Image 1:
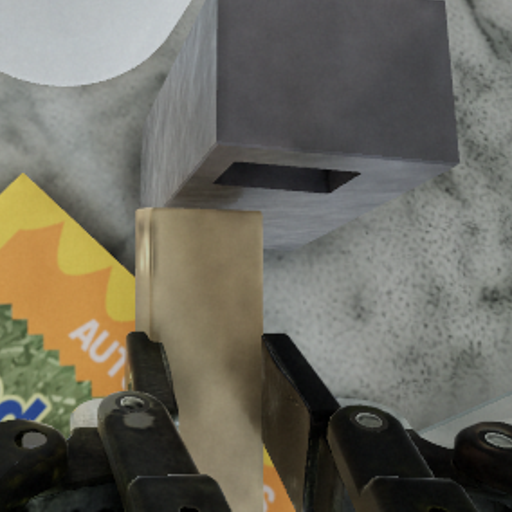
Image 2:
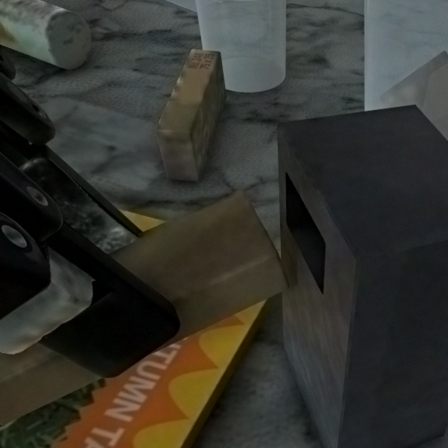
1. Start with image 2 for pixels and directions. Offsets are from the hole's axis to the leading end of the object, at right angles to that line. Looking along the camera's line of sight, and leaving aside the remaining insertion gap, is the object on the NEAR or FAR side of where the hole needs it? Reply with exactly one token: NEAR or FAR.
FAR
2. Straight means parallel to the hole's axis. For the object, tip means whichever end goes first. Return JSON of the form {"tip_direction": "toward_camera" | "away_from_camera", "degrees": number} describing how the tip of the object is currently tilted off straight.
{"tip_direction": "toward_camera", "degrees": 7}
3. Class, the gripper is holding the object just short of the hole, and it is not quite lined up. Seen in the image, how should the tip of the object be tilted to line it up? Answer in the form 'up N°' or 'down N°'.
down 12°
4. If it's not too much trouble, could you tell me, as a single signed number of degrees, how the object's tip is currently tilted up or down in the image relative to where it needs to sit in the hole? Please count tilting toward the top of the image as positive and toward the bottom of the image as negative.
+12°
